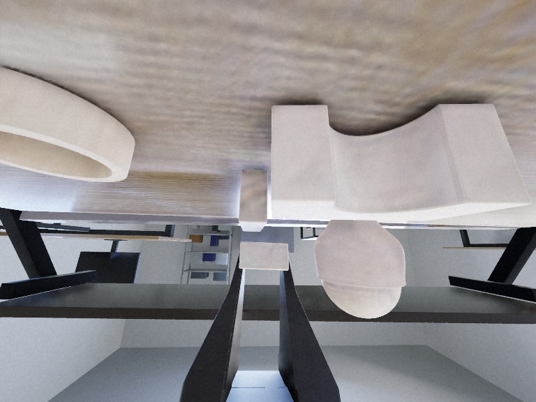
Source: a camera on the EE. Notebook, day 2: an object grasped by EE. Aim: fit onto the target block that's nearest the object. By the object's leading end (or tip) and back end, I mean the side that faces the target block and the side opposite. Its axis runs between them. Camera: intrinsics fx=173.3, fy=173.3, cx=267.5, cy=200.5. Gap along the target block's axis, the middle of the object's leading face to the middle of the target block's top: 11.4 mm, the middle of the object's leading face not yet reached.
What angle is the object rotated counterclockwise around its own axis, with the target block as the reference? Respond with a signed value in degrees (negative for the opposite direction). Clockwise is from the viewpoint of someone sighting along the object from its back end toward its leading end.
+4
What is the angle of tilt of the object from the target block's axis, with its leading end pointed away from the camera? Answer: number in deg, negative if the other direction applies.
+4
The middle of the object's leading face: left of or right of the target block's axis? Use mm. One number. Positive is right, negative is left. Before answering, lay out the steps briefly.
Leading end at x=263, y=245, target block at x=252, y=228
Gap along the axis ≈ 11.4 mm
Pushed straight on, it lands at x=263, y=230
Its miss has a component of 11.7 px right
Scale that way ≈ 1.38 px/mm
Offset = 11.7 / 1.38 = 8.5 mm
Answer: +8.5
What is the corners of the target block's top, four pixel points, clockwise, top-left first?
x=237, y=221, x=268, y=222, x=260, y=231, x=242, y=231
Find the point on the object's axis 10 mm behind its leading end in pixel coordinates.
x=262, y=259
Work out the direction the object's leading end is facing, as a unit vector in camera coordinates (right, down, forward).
[0.04, -0.95, 0.31]
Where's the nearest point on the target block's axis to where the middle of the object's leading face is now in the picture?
x=251, y=245
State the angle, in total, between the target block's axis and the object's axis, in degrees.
4
